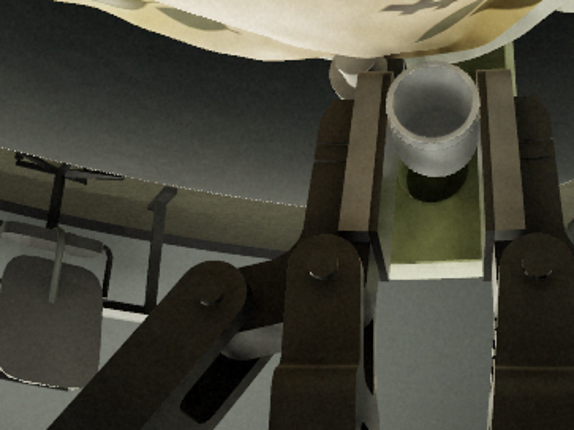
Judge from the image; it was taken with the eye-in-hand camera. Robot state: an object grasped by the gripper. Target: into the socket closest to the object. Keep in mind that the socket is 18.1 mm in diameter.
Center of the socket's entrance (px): (432, 167)
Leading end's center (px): (436, 141)
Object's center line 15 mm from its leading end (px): (433, 110)
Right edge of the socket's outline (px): (468, 164)
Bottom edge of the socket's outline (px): (433, 202)
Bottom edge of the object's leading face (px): (437, 179)
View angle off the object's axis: 23°
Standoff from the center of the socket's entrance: 30 mm
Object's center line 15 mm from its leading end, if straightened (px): (422, 118)
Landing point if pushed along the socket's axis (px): (458, 176)
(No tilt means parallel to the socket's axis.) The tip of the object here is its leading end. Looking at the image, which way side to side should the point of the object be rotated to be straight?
Right
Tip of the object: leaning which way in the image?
Left
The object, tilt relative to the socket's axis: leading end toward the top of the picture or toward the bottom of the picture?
Down
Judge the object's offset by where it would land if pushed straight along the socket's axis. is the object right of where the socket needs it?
yes
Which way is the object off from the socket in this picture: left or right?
right
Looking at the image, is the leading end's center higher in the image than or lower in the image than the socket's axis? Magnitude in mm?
Lower, 3 mm
